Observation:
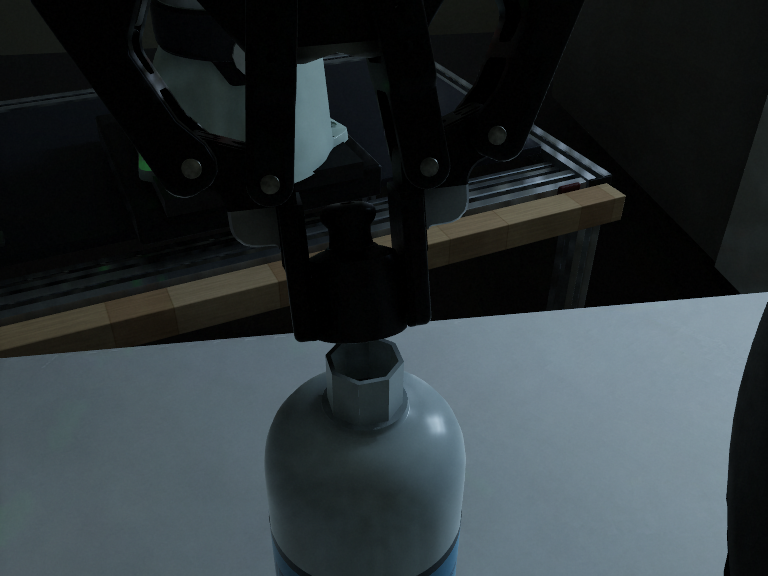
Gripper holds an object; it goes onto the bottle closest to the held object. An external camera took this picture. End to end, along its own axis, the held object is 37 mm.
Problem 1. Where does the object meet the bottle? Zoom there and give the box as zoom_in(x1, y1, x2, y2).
zoom_in(210, 180, 470, 440)
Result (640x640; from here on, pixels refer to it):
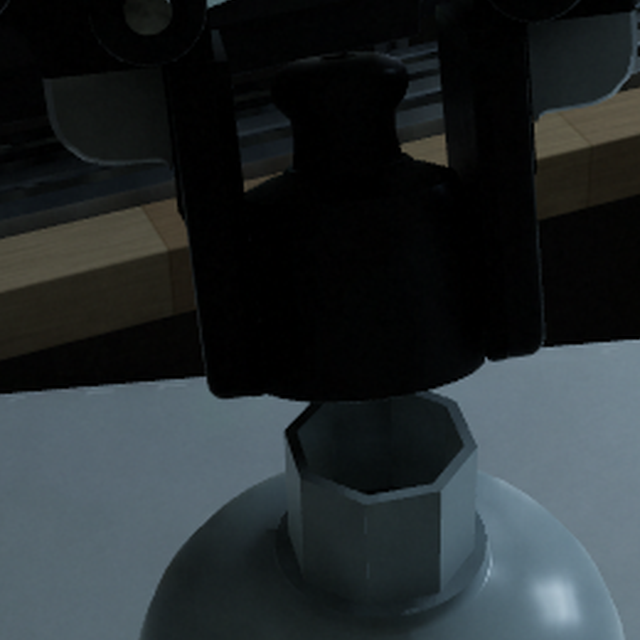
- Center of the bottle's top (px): (380, 438)
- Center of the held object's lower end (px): (371, 371)
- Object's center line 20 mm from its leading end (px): (352, 203)
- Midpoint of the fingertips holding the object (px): (369, 351)
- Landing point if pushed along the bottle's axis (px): (371, 412)
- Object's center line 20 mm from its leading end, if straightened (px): (369, 229)

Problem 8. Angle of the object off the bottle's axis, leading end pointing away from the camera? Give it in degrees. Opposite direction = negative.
-23

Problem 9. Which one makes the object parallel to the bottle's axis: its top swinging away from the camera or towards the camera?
Towards

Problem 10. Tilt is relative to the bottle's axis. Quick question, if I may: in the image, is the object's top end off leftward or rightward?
It is off 6° leftward.

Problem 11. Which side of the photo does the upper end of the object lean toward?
The left.

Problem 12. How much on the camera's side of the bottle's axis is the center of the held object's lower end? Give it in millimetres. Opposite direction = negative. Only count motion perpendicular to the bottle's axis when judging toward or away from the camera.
-4.8
